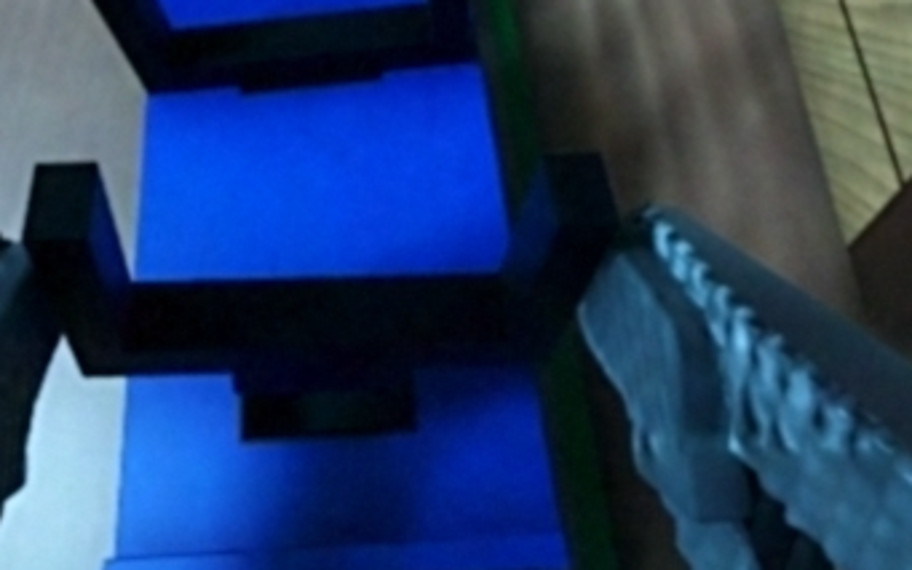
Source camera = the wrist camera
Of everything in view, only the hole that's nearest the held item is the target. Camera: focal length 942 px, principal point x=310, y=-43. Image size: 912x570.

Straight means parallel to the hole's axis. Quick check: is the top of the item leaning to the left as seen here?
No.

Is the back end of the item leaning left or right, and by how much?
Right, 9°

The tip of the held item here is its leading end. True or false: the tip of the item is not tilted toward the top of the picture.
True
